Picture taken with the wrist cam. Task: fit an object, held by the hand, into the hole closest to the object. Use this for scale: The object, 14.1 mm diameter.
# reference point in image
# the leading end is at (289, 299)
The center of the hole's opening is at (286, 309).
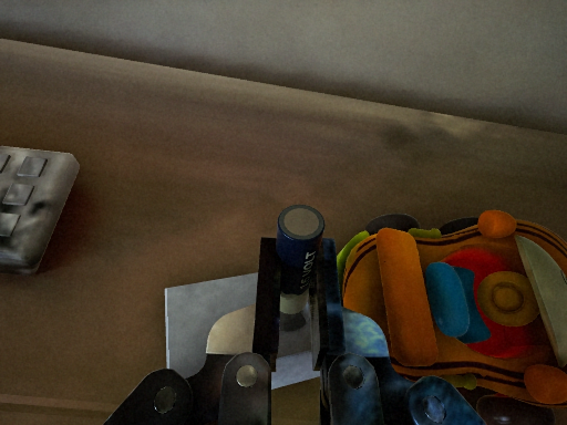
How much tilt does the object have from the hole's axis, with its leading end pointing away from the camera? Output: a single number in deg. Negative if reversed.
10.9
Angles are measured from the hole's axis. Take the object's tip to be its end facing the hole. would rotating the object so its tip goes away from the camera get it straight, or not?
no
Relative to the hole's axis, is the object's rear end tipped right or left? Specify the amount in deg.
Left, 0.1 degrees
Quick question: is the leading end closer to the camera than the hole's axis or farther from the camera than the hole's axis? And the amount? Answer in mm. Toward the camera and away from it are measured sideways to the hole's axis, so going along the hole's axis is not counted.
Farther, 3 mm
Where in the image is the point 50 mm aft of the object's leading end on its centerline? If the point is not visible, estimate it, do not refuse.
(301, 222)
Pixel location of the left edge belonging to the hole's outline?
(262, 305)
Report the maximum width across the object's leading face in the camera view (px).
34 px
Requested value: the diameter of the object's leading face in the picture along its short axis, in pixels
31 px
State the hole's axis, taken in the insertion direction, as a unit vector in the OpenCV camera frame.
[-0.08, 0.78, 0.62]
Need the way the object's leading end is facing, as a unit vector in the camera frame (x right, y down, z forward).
[-0.05, 0.65, 0.76]
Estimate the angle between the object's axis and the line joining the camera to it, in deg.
26.4 degrees
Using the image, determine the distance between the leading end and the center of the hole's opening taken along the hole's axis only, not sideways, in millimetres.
3 mm
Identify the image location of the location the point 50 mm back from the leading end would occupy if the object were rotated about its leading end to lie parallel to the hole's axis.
(304, 201)
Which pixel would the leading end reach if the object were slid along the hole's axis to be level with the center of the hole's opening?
(289, 303)
